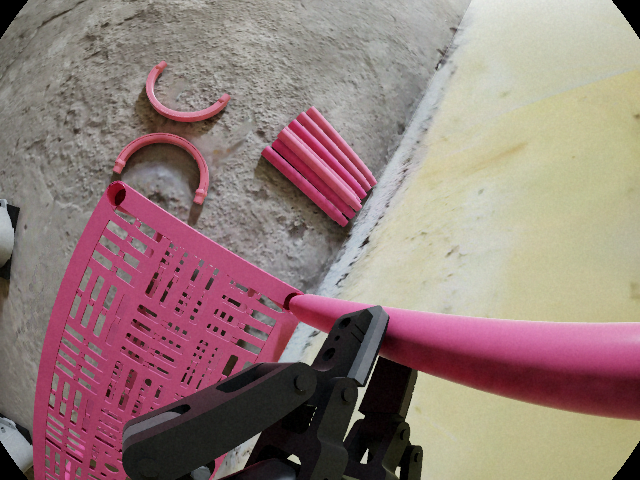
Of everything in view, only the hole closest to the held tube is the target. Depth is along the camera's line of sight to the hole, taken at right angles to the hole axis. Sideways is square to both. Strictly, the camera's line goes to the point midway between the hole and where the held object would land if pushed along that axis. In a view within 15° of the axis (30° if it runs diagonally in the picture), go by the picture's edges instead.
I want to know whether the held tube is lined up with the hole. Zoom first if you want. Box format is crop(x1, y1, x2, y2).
crop(250, 260, 350, 360)
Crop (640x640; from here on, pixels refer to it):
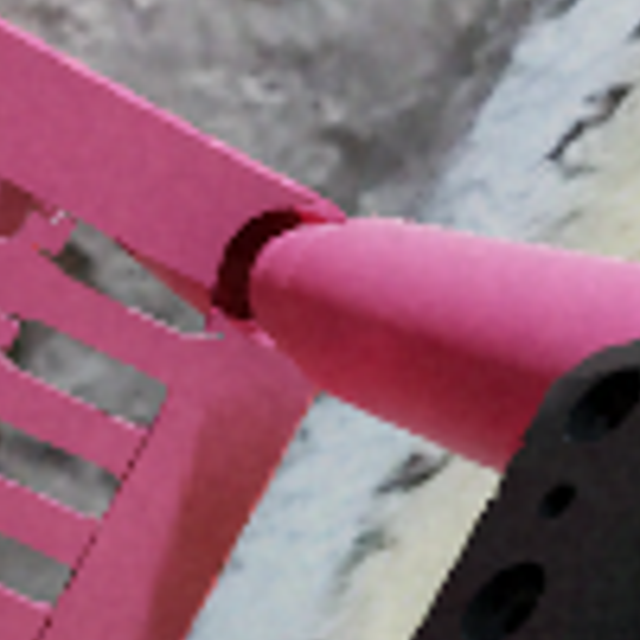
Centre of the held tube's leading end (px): (307, 289)
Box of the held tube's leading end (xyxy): [247, 227, 365, 351]
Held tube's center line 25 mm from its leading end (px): (373, 311)
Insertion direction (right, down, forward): [-0.37, 0.06, 0.93]
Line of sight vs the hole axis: 19°
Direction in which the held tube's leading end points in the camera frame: [-0.42, 0.12, 0.90]
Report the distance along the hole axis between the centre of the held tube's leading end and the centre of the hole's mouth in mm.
Hard to tell at this size: roughly 6 to 32 mm. A closer look would help.
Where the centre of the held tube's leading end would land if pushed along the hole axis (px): (289, 279)
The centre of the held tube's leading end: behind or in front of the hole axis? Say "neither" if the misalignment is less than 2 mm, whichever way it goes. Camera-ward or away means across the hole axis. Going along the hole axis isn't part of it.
neither
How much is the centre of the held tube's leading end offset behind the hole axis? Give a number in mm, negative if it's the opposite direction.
1
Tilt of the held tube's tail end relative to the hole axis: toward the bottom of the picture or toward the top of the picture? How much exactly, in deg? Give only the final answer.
Up, 4°
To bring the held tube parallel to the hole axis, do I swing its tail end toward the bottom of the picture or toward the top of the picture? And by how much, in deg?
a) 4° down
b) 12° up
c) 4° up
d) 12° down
a
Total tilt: 4°
